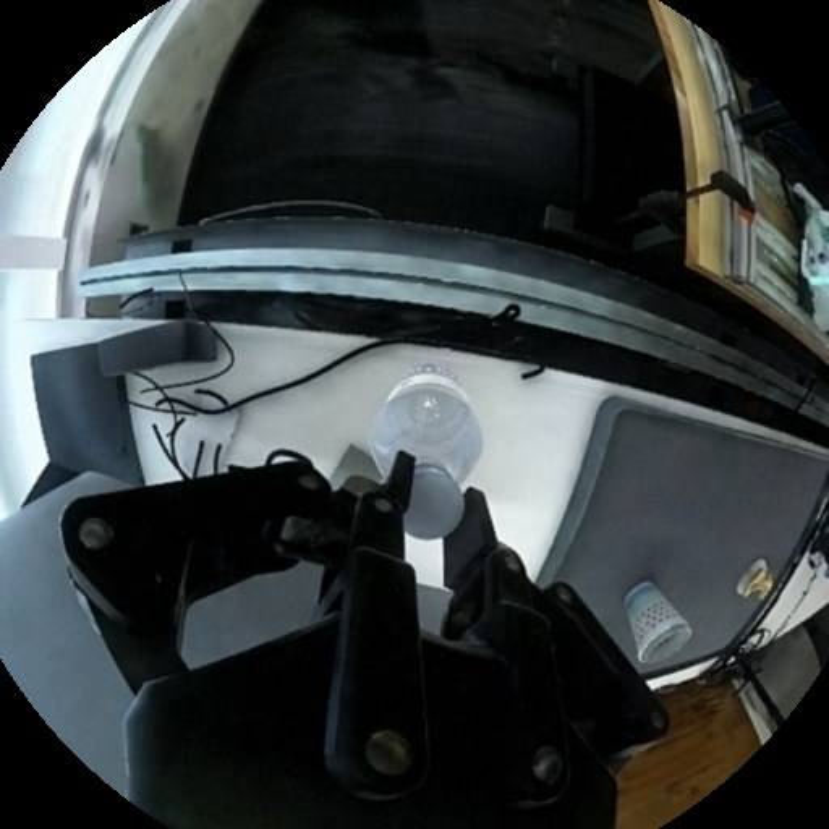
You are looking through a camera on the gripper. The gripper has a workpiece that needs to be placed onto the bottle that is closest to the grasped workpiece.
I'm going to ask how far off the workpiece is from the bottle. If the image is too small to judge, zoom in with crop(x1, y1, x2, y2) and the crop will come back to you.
crop(360, 380, 530, 550)
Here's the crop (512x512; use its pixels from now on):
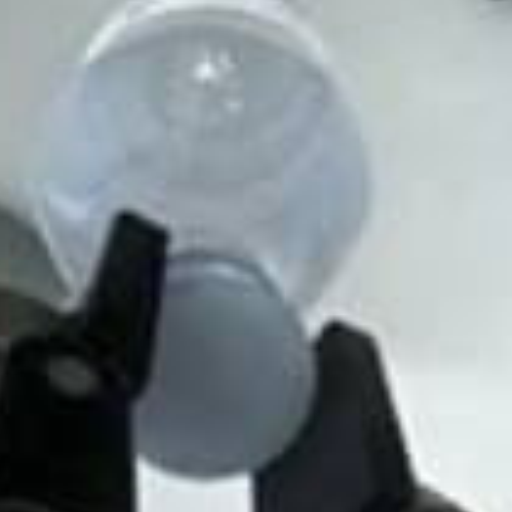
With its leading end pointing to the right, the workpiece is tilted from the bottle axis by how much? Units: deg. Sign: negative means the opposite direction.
-8
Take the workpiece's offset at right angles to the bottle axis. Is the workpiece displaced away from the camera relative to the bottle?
No
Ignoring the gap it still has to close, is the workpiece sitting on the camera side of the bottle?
Yes
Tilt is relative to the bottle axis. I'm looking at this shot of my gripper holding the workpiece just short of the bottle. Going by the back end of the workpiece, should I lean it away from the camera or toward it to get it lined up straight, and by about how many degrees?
Away from the camera, 17°
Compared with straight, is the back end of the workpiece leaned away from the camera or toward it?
Toward the camera
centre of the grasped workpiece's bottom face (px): (194, 351)
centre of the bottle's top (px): (198, 263)
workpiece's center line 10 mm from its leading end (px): (205, 369)
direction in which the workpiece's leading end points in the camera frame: [-0.10, 0.01, 0.99]
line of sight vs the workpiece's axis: 15 degrees
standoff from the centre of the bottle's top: 31.6 mm
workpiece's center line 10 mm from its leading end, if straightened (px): (192, 390)
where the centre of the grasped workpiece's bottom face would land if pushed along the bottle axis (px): (200, 253)
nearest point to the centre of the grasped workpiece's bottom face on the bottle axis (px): (192, 361)
